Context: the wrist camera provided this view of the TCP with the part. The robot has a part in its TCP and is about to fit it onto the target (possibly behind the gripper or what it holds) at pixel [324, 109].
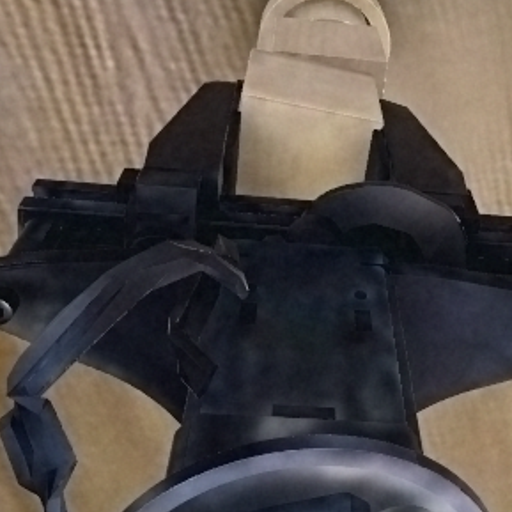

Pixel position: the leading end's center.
(300, 113)
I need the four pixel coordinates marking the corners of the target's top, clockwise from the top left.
(271, 49), (388, 60), (373, 165), (261, 156)
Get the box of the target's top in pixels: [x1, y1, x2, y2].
[261, 49, 388, 165]
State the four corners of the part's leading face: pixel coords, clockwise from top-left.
(251, 46), (373, 72), (346, 175), (229, 152)
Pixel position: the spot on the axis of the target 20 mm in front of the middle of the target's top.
(326, 144)
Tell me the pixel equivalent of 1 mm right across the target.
3.9
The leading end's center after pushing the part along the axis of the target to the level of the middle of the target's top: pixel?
(300, 109)
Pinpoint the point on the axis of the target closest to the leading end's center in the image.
(324, 113)
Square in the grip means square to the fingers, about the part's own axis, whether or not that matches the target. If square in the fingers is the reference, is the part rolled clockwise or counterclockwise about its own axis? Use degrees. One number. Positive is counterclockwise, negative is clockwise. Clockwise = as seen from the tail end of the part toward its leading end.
-6.8
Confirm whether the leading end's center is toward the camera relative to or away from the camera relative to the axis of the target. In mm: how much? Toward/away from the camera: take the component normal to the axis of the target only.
0 mm
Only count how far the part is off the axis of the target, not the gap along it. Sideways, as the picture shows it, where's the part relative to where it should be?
Too far left
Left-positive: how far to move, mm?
-6 mm
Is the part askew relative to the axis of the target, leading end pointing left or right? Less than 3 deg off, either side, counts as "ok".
ok
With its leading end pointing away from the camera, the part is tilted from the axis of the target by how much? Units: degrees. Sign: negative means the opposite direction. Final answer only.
0.3
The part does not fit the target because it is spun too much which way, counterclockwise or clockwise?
clockwise
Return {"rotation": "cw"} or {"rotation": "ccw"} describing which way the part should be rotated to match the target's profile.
{"rotation": "ccw"}
